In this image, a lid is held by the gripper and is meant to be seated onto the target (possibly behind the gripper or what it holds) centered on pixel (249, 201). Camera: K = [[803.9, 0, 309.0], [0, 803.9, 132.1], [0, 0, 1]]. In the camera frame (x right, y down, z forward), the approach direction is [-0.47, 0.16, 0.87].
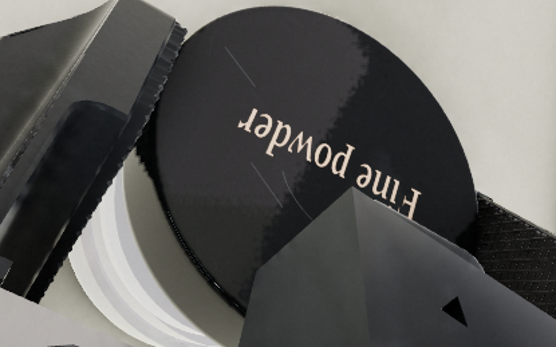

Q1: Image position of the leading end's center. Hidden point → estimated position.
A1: (292, 195)

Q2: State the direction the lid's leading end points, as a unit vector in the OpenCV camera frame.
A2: [-0.50, 0.43, 0.75]

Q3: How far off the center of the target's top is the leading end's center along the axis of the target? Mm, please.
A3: 16.0 mm

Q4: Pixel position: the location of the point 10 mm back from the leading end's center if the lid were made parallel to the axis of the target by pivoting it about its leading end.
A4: (325, 188)

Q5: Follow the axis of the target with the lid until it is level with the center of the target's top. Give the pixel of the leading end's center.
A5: (249, 203)

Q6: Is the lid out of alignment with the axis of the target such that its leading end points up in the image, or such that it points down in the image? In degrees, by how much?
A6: down, 16°

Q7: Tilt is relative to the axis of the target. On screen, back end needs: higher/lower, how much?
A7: Lower, 16°

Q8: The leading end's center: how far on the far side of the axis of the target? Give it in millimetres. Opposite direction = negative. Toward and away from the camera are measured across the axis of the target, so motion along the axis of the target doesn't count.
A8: -0.1

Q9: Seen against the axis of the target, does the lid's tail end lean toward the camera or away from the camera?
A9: away

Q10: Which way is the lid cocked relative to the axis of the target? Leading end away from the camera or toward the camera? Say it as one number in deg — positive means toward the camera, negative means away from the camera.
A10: 7
